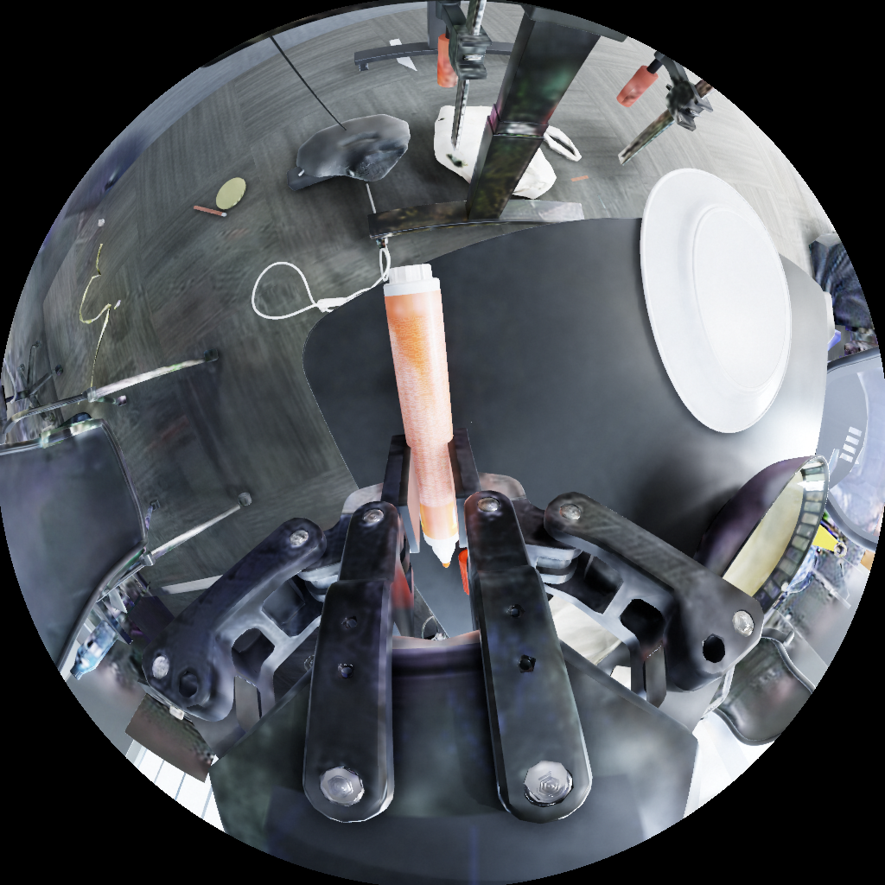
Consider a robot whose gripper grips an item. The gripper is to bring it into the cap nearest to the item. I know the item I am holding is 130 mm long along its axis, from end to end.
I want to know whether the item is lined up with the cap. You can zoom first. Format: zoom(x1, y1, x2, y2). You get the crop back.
zoom(390, 500, 540, 650)
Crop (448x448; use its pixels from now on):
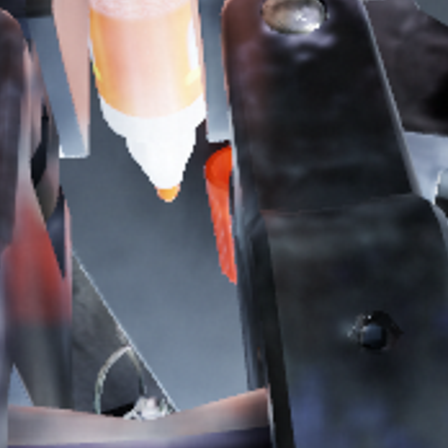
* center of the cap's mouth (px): (242, 166)
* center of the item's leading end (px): (169, 199)
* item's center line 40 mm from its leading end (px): (146, 30)
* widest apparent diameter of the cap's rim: 60 px
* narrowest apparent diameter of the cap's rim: 37 px
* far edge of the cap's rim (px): (239, 148)
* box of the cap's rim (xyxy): [212, 148, 272, 185]
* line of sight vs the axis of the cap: 51 deg
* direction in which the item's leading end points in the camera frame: [0.09, 0.85, 0.53]
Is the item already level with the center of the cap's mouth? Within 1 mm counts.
no
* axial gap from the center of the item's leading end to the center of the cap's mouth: 9.5 mm
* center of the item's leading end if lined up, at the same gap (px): (239, 126)
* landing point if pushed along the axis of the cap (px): (174, 240)
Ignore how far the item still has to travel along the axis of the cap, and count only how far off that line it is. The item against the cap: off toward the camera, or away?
toward the camera
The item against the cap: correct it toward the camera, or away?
away
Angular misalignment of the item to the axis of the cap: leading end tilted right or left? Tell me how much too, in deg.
left, 1 deg
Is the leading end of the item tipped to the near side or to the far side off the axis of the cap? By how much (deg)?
far side, 14 deg
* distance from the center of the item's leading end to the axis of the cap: 22.8 mm
